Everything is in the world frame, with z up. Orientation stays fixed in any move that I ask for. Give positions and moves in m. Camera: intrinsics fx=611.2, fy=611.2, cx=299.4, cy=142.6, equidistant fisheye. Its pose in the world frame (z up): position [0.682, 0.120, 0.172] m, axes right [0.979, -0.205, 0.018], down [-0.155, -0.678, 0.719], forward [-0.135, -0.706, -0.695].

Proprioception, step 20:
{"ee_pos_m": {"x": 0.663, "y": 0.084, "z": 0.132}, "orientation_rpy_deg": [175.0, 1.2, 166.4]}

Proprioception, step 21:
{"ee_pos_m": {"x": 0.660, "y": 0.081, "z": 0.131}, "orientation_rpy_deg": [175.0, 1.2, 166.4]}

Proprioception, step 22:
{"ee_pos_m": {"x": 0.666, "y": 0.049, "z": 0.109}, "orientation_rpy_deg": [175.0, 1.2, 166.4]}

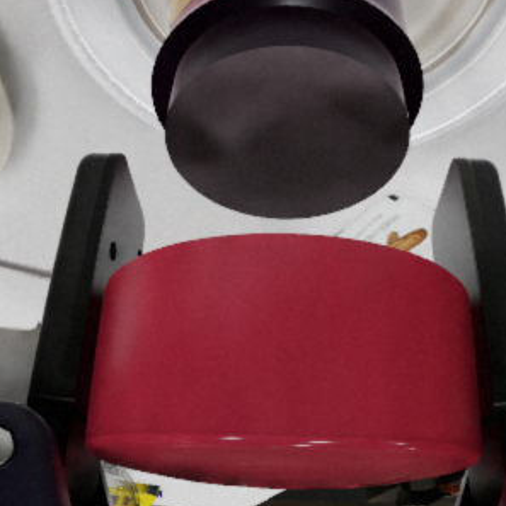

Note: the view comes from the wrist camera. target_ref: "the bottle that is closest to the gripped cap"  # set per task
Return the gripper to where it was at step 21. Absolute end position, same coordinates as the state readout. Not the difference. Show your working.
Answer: Now at {"x": 0.666, "y": 0.049, "z": 0.109}
Move by {"x": -0.006, "y": 0.032, "z": 0.022}
x: 0.666 - 0.006 = 0.660
y: 0.049 + 0.032 = 0.081
z: 0.109 + 0.022 = 0.131
So: {"x": 0.660, "y": 0.081, "z": 0.131}

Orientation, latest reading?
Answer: [175.0, 1.2, 166.4]

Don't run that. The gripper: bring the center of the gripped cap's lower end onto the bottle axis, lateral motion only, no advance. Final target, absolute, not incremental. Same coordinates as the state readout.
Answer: {"x": 0.666, "y": 0.049, "z": 0.109}
